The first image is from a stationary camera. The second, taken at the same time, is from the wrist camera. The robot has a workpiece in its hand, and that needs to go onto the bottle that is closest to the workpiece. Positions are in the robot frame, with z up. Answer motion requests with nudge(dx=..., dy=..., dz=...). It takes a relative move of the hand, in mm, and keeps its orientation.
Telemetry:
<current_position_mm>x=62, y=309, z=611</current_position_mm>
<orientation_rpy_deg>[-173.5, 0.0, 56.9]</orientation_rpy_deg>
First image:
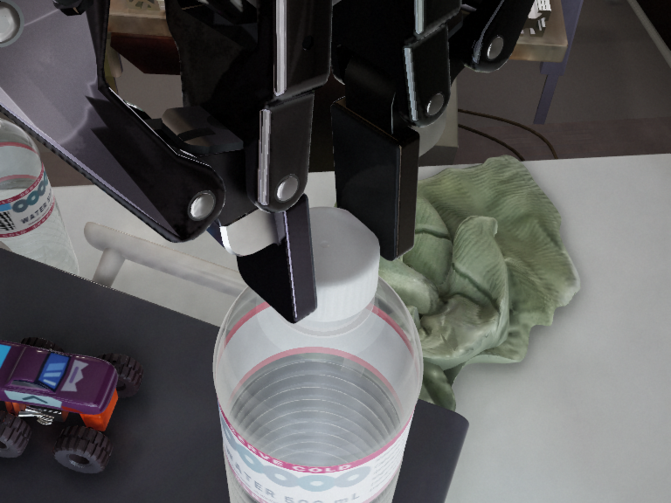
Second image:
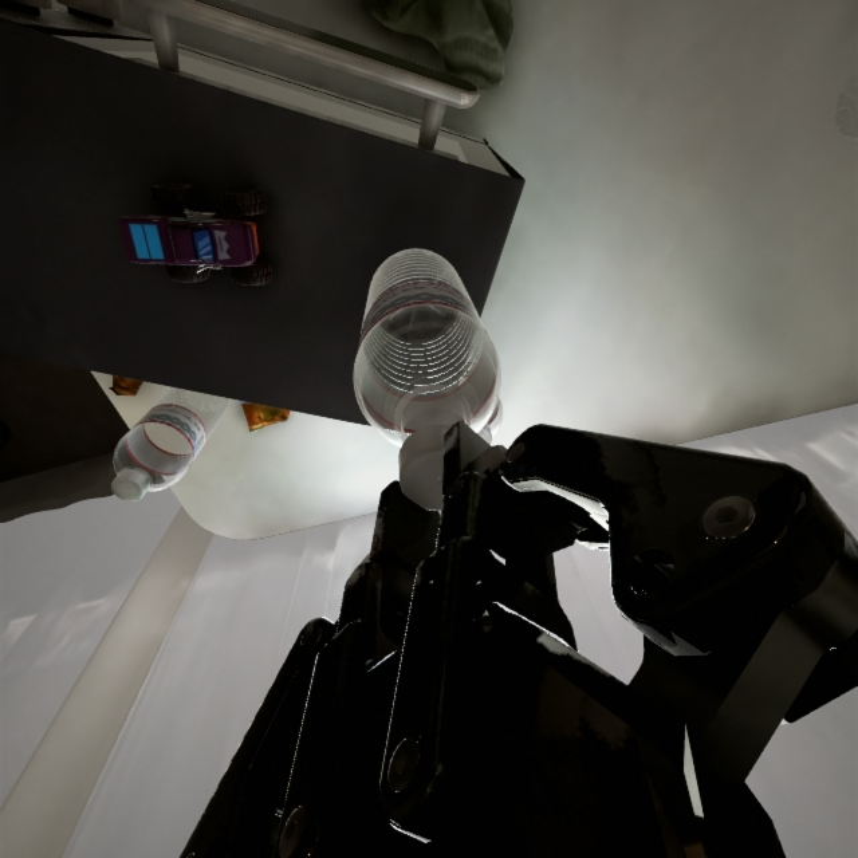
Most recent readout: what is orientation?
[-173.5, 0.0, 56.9]

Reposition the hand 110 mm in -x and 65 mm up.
nudge(dx=-110, dy=0, dz=65)
